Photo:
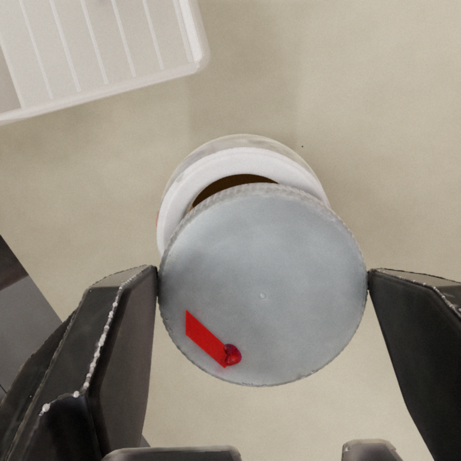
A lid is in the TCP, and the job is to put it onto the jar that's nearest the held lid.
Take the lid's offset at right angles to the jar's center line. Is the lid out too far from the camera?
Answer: Yes
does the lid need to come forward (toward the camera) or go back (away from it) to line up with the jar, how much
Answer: forward, 11.1 mm
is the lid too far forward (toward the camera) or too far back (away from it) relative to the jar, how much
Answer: too far back, 11.1 mm
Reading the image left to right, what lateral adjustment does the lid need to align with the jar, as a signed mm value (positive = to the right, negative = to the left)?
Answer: -2.2 mm
